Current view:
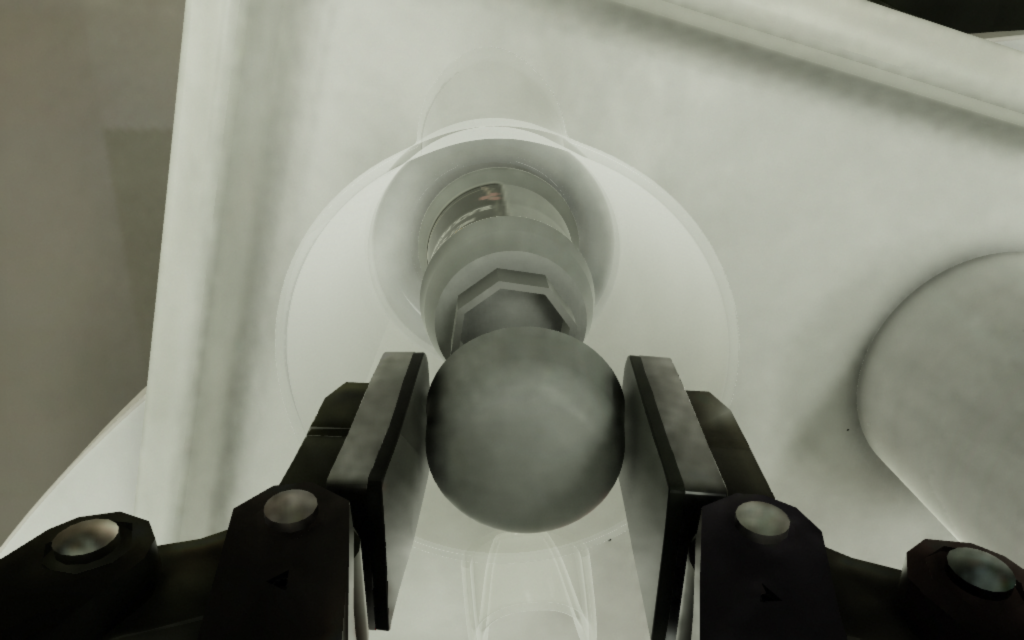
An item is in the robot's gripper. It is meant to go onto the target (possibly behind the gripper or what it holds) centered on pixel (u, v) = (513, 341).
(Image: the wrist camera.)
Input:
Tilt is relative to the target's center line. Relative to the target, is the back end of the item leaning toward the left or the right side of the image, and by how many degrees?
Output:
Toward the left side, 5.2 degrees
